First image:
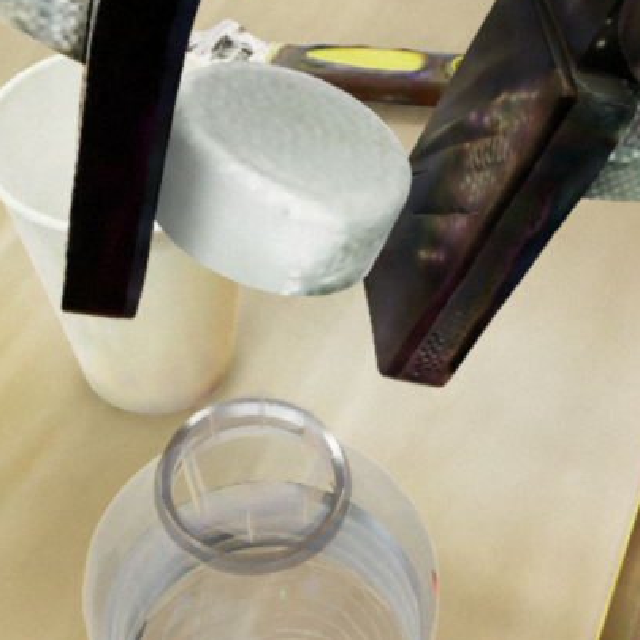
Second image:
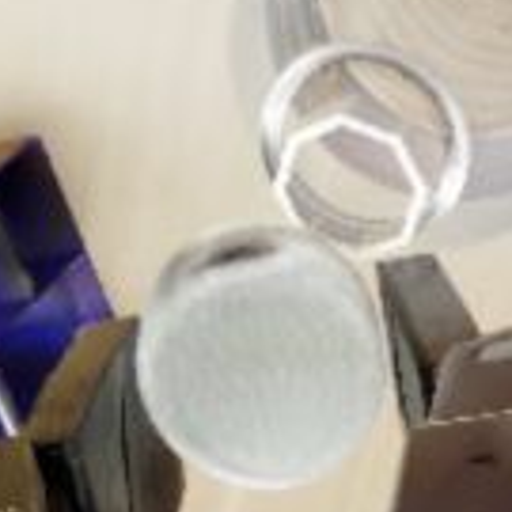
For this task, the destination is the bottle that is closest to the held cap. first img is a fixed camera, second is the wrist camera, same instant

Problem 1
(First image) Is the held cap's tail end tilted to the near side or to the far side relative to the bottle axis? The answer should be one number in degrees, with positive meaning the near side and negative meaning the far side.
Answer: -9
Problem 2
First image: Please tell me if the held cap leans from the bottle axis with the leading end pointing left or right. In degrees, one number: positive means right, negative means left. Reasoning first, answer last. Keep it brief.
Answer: Leading end at (263, 213)
10 mm back along its center line: (291, 134)
If it were straight, that would be at (260, 139)
The difference has a component of 31.3 px right
At about 10.01 px/mm, that's 31.3 / 10.01 = 3.1 mm
Its tail end leans asin(3.1 / 10) = 18° that way, so its leading end points left
Answer: -18
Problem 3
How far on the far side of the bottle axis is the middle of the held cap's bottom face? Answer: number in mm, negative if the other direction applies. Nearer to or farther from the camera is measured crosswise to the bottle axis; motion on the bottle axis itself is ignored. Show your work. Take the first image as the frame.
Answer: The first image: leading end at (263, 213), bottle at (255, 450)
The second image: leading end at (261, 337), bottle at (348, 190)
Let g be the gap along the axis, d the offset away from the first image's camera, and s the offset to the right in the first image
s ≈ 2.3 mm
In the first image it looks 25.2 mm out along the axis: 0.55 g + 0.84 d - 0.01 s = 25.2
In the second image it looks 18.5 mm out along the axis: 0.47 g - 0.64 d - 0.61 s = 18.5
Solving: g = 44.0 mm, d = 1.2 mm
Answer: 1.2
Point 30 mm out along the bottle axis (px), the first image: (247, 309)
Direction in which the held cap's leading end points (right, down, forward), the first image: [-0.32, 0.66, 0.68]
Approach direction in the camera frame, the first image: [-0.02, 0.56, 0.83]
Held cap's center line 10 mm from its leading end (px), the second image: (258, 366)
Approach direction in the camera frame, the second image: [0.26, -0.51, 0.82]
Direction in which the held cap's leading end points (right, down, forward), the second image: [-0.02, -0.33, 0.94]
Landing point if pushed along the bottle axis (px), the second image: (363, 180)
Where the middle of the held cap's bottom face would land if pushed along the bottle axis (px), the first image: (271, 442)
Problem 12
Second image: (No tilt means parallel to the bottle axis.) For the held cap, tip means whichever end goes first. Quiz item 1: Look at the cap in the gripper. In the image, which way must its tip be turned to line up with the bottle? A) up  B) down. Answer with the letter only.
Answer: A
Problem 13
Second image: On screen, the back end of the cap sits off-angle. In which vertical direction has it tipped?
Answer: Up
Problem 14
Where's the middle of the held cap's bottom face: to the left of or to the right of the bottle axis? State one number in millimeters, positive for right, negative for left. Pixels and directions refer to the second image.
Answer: 2.0
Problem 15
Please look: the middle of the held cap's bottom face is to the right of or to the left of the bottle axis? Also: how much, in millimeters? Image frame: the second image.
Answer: Right, 2.0 mm
